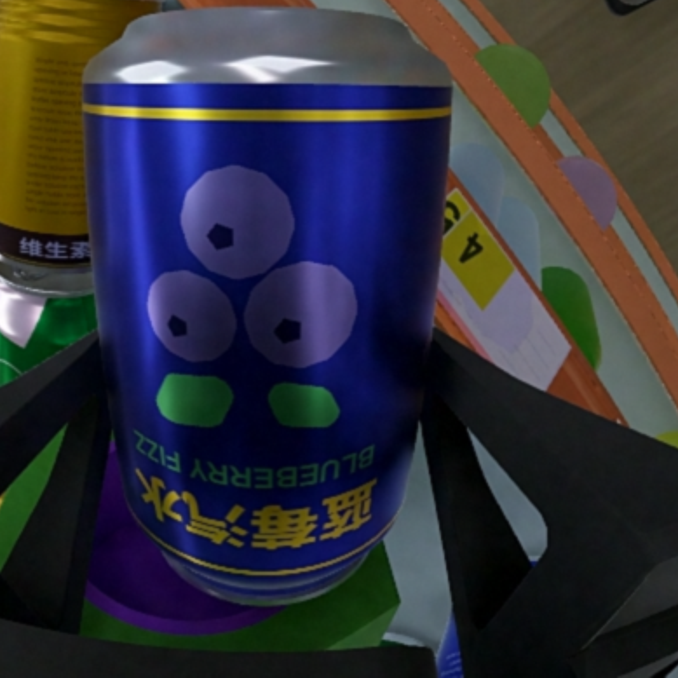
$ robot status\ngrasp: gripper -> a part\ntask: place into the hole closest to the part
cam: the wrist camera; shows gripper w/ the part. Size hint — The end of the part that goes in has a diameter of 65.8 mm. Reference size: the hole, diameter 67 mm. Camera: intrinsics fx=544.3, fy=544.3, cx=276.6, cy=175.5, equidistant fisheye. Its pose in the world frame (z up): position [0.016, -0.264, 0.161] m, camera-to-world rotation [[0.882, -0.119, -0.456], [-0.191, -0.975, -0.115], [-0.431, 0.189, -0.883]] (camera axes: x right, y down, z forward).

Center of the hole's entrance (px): [188, 516]
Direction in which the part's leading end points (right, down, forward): [-0.01, 0.98, 0.19]

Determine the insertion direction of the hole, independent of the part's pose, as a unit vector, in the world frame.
[-0.31, -0.95, 0.00]
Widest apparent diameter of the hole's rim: 251 px
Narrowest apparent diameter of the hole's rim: 183 px

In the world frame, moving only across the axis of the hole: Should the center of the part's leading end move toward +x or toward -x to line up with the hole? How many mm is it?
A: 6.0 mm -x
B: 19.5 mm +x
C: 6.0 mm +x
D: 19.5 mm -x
D

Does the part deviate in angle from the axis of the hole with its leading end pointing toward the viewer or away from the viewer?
Toward

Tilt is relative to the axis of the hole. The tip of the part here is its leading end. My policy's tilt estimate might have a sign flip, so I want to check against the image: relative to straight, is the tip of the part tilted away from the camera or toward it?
The tip is tilted toward the camera.

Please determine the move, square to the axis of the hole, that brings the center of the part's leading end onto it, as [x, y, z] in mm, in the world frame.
[-19.5, 6.3, 3.8]

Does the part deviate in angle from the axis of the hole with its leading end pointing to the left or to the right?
Right

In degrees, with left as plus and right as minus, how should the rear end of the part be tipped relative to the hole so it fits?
-4°

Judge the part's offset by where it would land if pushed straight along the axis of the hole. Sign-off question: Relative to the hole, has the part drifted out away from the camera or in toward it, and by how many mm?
In toward the camera, 6.0 mm

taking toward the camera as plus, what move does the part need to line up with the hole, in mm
-6.0 mm
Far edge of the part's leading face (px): [263, 456]
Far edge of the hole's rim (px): [198, 436]
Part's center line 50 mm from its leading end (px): [265, 359]
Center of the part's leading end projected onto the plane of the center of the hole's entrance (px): [263, 537]
